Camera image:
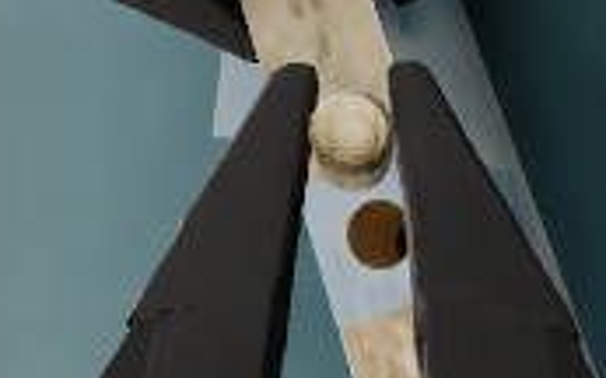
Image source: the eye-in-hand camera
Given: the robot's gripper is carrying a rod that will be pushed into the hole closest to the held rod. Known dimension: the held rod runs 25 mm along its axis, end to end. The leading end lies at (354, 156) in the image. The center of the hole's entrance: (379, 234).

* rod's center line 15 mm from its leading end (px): (352, 141)
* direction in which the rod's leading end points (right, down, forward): [0.09, 0.27, 0.96]
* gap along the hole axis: 15 mm
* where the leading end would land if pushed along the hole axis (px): (398, 171)
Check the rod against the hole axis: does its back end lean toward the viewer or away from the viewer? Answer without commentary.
toward
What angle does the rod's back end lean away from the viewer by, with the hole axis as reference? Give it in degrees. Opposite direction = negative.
-19
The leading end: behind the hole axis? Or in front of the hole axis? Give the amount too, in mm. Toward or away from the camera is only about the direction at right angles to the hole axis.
0 mm
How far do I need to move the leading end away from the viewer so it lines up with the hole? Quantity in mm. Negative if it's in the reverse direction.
0
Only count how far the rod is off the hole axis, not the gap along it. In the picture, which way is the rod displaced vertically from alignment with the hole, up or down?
Up
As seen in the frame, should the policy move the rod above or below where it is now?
Below
